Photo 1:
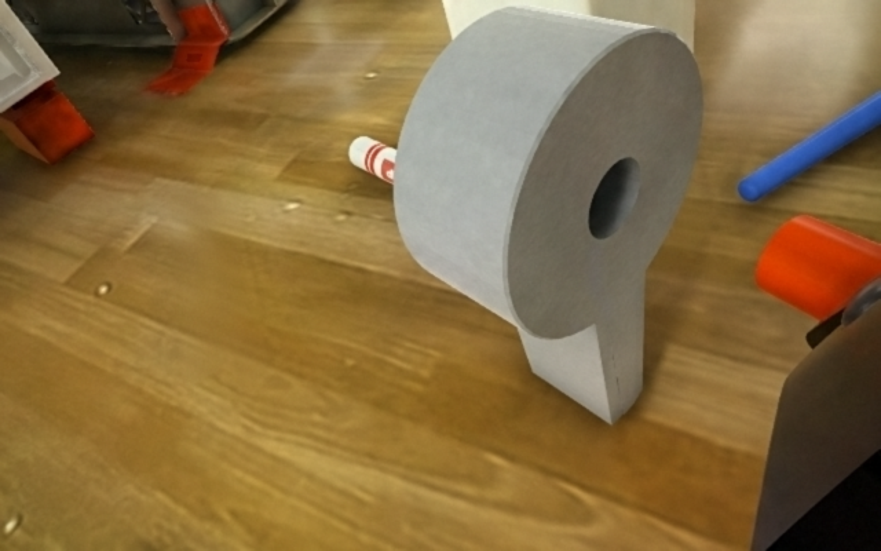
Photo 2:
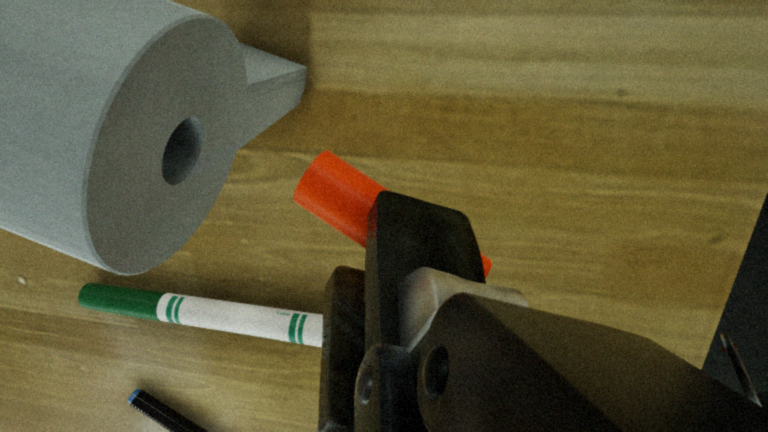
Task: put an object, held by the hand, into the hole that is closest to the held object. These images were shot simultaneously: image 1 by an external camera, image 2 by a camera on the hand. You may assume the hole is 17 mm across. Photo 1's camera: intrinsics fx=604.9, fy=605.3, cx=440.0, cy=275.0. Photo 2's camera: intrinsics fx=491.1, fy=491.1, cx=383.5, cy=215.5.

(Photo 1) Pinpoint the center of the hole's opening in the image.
(615, 199)

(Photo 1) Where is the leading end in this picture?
(784, 253)

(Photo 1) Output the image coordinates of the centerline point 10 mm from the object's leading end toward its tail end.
(841, 280)

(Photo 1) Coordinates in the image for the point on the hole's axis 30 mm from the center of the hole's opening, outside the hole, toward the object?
(766, 258)

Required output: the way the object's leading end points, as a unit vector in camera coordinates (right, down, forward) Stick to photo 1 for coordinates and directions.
[-0.49, -0.45, 0.75]

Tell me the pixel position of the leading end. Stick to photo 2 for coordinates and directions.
(310, 175)

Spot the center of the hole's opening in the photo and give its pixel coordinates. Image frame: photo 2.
(183, 151)

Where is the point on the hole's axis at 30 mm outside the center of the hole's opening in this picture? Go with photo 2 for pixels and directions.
(299, 195)

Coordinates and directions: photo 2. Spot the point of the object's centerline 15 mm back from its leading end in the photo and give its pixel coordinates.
(363, 210)

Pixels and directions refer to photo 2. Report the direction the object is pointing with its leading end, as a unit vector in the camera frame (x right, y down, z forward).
[-0.83, -0.55, 0.05]

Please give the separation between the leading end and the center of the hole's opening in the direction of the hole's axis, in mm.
30.9 mm

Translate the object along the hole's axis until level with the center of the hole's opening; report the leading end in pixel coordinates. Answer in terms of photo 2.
(191, 130)

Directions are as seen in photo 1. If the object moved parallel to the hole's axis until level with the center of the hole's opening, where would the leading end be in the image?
(629, 194)

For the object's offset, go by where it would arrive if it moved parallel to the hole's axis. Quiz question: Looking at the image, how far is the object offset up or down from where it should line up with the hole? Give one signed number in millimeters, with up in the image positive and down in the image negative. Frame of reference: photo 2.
+5.3 mm

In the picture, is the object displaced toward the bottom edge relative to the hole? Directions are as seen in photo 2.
No

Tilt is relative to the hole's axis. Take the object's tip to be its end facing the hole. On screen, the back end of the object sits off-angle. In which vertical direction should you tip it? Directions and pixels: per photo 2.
Up

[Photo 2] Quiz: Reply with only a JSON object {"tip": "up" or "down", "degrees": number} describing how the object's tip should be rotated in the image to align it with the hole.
{"tip": "down", "degrees": 13}

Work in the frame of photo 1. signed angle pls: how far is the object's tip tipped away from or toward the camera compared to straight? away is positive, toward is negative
+12°

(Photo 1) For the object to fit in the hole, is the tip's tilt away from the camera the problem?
Yes
